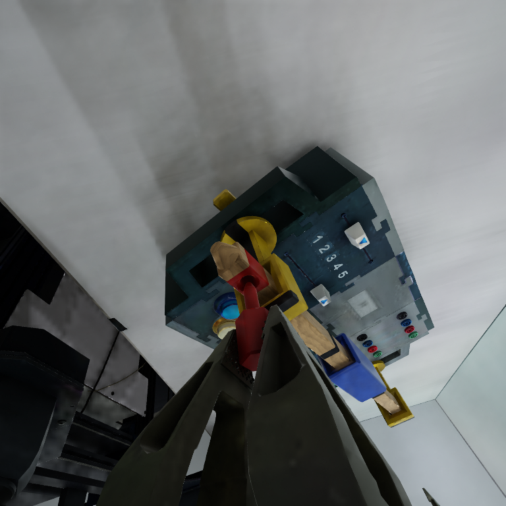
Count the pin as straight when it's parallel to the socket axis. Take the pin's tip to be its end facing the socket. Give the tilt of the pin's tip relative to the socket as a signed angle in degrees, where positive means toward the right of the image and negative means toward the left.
+5°
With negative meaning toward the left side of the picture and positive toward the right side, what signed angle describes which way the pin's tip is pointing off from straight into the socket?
+5°
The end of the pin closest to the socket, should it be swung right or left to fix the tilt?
It should be swung left.
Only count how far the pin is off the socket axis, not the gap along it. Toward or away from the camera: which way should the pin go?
Away from the camera
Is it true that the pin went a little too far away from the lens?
No
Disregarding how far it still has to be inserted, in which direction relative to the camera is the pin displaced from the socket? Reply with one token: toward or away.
toward
